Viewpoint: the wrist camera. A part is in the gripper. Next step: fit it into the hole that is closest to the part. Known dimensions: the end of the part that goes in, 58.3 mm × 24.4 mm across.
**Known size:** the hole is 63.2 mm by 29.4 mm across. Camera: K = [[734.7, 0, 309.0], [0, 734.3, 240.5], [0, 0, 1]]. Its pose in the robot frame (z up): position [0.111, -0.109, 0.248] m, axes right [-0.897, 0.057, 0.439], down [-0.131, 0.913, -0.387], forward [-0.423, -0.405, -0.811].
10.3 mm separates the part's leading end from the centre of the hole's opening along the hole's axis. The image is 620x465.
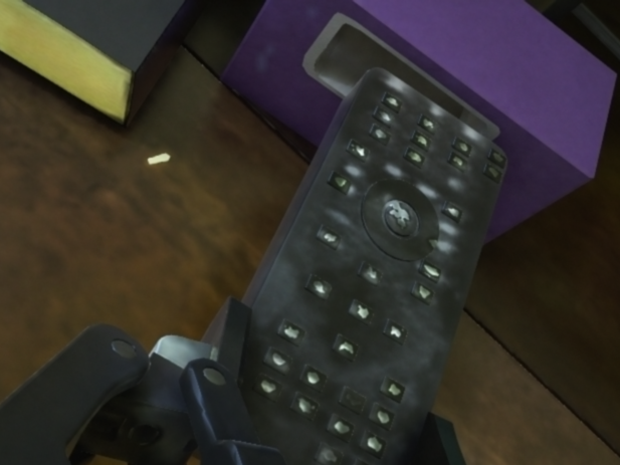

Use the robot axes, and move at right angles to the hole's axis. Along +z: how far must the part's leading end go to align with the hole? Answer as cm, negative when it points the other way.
-0.7
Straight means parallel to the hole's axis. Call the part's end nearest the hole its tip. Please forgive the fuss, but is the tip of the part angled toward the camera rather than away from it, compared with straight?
Yes
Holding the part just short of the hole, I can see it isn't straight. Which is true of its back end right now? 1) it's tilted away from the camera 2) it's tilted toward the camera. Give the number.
1
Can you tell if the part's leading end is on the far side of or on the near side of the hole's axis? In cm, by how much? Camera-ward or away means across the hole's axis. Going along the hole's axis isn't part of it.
0.4 cm to the near side
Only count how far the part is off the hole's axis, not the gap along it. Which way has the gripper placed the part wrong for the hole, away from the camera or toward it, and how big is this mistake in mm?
Toward the camera, 4 mm.
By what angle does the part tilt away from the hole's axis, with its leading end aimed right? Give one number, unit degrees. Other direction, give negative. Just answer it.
-1
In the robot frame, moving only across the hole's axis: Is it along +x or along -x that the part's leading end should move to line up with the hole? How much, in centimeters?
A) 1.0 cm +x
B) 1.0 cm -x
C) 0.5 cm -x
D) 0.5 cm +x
A
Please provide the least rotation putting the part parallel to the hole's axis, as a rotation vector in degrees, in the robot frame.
[2, -1, -2]
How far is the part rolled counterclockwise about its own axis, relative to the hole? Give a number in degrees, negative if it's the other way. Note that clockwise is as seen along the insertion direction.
1
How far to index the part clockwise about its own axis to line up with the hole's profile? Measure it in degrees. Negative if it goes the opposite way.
1
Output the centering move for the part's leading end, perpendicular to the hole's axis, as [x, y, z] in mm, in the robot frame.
[10.2, -5.4, -7.3]
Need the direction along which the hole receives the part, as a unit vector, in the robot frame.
[-0.47, -0.88, 0.00]
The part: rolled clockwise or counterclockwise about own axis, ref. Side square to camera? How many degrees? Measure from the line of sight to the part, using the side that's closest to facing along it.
18° clockwise
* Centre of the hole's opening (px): [397, 97]
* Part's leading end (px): [426, 124]
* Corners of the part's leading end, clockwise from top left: [378, 62], [507, 150], [469, 179], [347, 98]
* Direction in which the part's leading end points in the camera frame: [0.36, -0.77, 0.52]
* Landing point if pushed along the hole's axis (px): [434, 105]
